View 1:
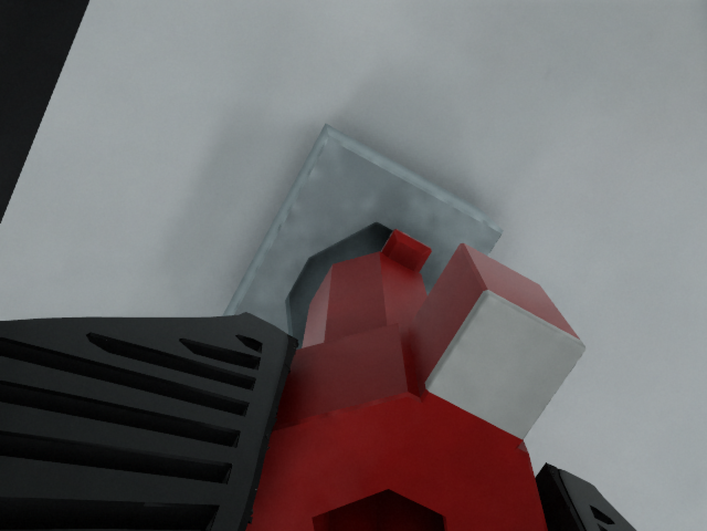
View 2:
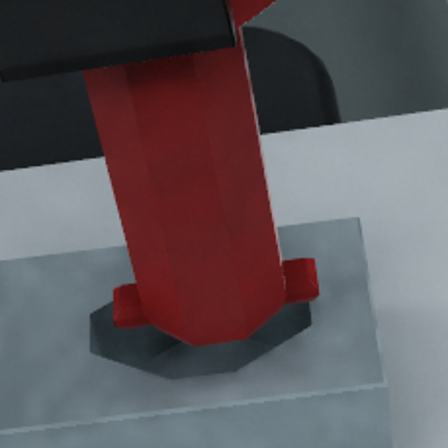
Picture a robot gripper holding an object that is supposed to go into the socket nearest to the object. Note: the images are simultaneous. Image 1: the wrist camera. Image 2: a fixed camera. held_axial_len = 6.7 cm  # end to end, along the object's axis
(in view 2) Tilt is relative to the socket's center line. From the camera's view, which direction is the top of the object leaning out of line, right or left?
Left
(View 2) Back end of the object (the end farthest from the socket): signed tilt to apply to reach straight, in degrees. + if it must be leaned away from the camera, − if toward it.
-4°
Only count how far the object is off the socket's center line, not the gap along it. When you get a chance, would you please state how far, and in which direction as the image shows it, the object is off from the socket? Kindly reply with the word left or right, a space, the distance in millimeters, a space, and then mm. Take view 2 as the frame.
right 3 mm
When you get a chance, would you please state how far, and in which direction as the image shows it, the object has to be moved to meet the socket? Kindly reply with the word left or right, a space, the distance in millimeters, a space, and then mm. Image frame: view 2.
left 3 mm
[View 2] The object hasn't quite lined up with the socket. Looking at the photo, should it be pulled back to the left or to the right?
It should be pulled back to the left.
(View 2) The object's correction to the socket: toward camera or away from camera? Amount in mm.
Away from camera, 2 mm.
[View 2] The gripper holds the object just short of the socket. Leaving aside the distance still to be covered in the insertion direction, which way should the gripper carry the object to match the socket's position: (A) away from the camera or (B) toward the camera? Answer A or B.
A
